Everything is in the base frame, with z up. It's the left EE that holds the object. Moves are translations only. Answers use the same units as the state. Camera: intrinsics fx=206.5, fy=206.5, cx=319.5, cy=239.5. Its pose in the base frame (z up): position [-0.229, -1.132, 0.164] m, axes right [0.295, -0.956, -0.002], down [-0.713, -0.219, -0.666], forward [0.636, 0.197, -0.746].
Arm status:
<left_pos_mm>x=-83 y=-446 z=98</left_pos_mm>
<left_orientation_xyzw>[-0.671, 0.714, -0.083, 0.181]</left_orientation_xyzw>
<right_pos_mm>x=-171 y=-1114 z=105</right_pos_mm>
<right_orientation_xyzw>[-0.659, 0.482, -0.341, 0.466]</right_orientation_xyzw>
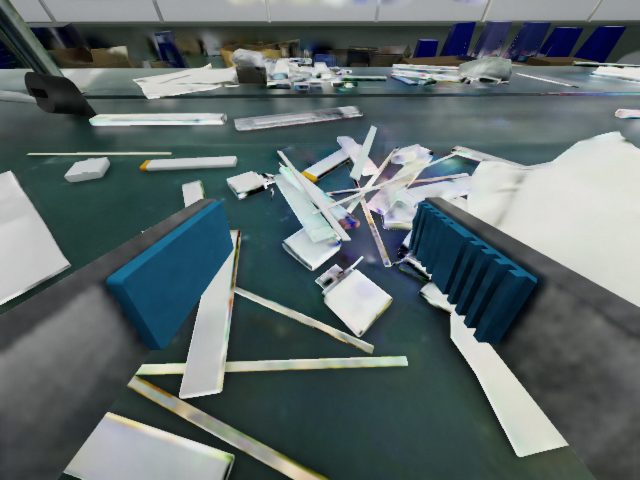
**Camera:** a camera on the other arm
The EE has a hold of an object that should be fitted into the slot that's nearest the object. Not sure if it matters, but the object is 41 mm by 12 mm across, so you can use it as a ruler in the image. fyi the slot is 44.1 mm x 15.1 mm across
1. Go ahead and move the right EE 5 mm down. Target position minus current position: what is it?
x=0 y=0 z=-5
